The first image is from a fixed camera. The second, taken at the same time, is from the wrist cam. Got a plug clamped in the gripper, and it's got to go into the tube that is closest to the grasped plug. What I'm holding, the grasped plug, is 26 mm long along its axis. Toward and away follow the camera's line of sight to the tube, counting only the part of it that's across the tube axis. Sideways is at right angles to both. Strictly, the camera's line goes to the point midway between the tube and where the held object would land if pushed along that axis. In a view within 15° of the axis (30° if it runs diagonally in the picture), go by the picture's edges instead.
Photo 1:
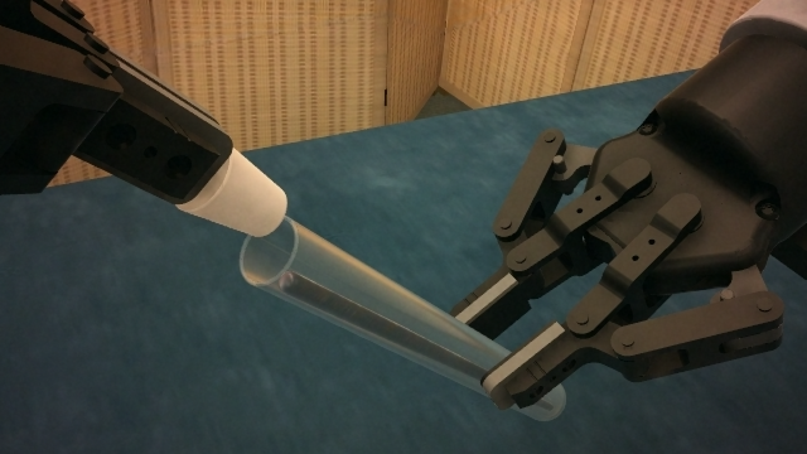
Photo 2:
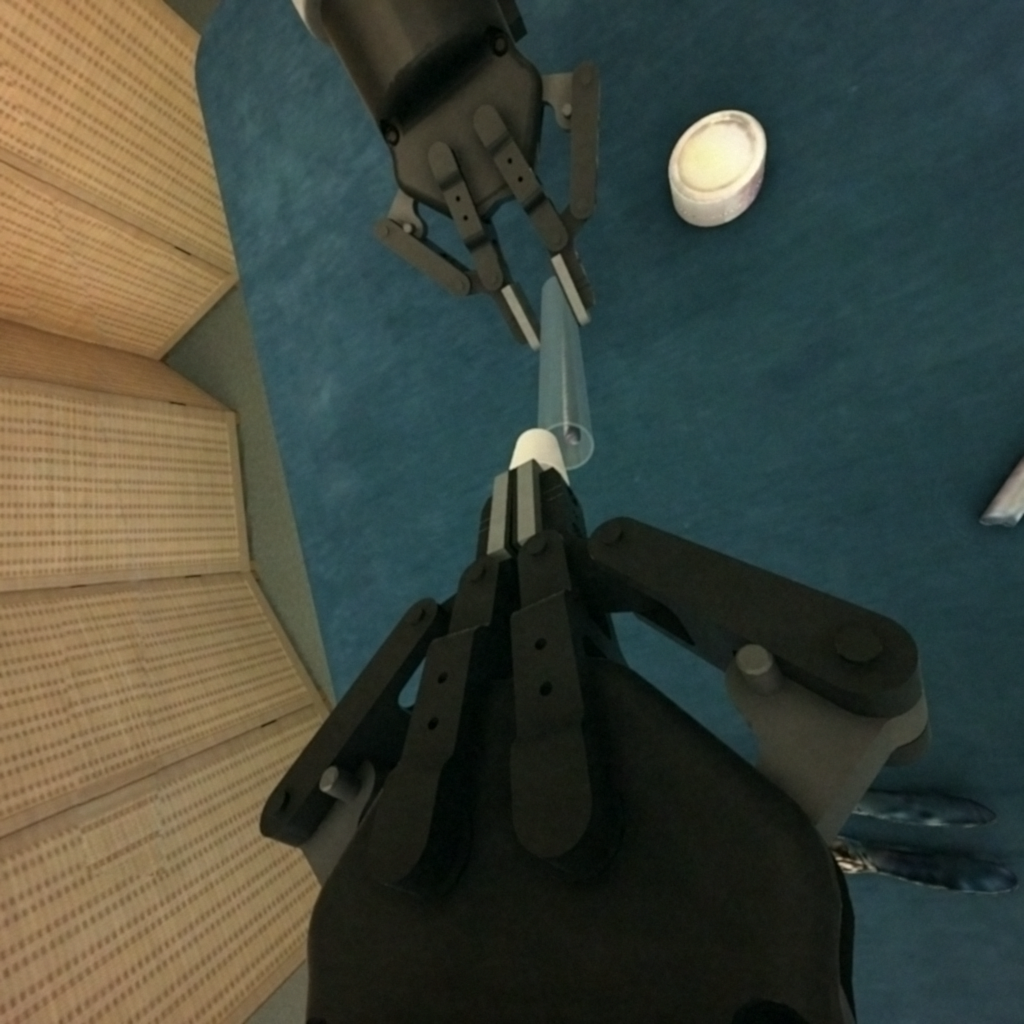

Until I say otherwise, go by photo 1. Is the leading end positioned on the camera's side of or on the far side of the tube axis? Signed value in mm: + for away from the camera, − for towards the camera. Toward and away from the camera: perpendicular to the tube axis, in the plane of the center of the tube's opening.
6
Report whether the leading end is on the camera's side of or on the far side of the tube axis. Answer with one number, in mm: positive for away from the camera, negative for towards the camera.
6
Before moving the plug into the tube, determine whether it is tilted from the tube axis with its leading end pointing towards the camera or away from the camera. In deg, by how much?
0°
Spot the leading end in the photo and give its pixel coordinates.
[267, 212]
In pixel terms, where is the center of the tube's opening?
[267, 249]
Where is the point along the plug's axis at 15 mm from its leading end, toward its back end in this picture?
[229, 190]
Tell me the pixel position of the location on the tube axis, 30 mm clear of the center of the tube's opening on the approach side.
[186, 204]
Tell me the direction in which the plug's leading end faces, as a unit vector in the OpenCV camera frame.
[0.53, 0.37, 0.76]
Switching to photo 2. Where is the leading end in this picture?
[537, 445]
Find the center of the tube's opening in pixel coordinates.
[565, 447]
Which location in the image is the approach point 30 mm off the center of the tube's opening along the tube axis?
[568, 497]
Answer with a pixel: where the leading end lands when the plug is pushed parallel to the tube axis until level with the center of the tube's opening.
[537, 443]
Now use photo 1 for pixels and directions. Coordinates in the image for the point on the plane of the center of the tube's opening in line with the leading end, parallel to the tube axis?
[271, 214]
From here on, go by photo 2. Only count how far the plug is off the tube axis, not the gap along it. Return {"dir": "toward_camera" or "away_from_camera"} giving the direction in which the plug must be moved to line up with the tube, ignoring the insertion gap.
{"dir": "away_from_camera"}
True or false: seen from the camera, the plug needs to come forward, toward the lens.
False
